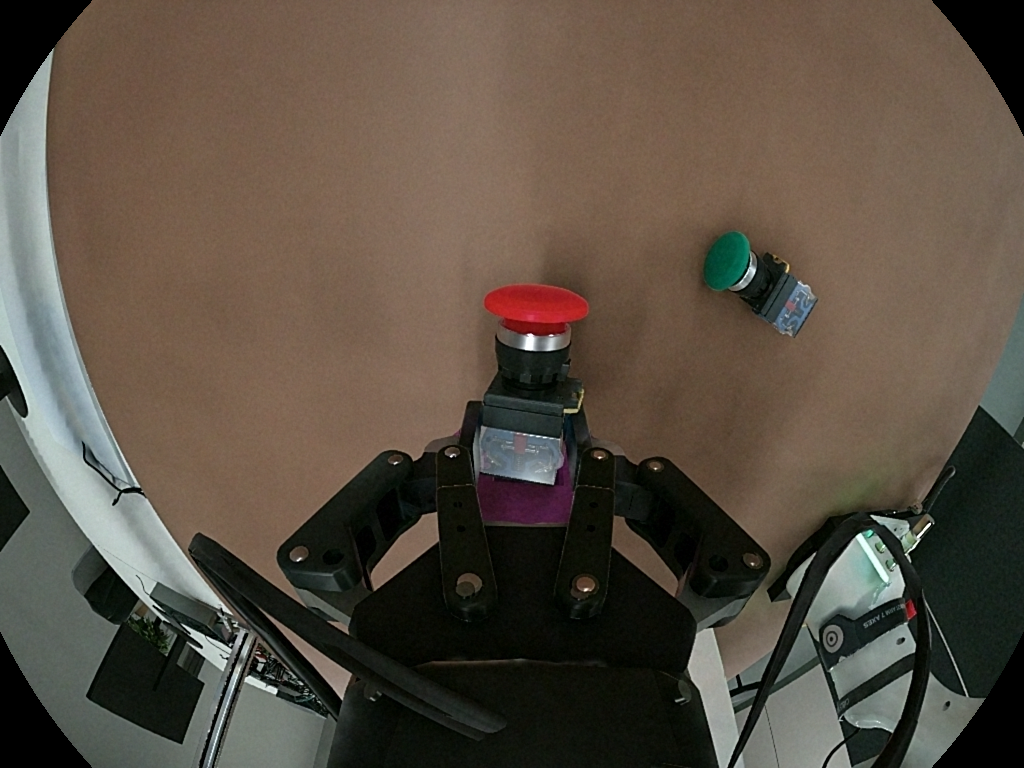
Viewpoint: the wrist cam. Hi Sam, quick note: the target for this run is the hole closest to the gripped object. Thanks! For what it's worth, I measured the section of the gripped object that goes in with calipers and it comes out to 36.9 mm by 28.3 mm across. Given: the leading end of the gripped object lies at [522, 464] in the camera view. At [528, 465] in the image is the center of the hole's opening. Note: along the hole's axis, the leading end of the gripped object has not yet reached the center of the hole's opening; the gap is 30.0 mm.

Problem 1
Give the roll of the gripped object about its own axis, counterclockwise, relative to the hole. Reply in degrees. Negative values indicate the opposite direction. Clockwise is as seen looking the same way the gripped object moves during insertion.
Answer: -9.9

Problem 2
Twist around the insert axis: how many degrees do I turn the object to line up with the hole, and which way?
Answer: 9.9°, counterclockwise

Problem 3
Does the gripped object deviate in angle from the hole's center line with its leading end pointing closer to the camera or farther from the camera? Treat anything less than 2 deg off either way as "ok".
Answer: closer

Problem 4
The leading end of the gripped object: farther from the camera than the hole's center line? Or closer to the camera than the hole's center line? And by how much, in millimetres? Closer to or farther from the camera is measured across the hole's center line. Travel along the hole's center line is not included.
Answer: closer, 33 mm

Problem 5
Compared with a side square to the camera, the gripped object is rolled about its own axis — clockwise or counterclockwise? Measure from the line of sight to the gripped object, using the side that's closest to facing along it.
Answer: clockwise

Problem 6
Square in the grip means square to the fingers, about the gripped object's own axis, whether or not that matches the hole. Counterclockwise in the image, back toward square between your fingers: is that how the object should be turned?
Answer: Yes

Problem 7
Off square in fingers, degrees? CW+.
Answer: +10.2°

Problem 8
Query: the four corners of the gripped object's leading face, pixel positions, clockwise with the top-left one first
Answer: [495, 441], [559, 452], [553, 489], [480, 476]

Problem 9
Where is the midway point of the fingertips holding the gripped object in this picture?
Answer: [522, 417]

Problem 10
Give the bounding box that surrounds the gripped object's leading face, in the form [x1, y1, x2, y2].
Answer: [480, 441, 559, 489]

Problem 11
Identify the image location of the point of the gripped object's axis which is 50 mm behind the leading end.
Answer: [531, 363]

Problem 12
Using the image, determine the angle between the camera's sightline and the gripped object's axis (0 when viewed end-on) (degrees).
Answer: 52.1 deg

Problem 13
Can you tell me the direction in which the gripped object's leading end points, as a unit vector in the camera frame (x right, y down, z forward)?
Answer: [-0.06, 0.89, 0.44]

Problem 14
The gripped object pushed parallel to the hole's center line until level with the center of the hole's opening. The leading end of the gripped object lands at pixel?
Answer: [517, 507]

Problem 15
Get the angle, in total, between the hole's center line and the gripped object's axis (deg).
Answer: 4.3 deg
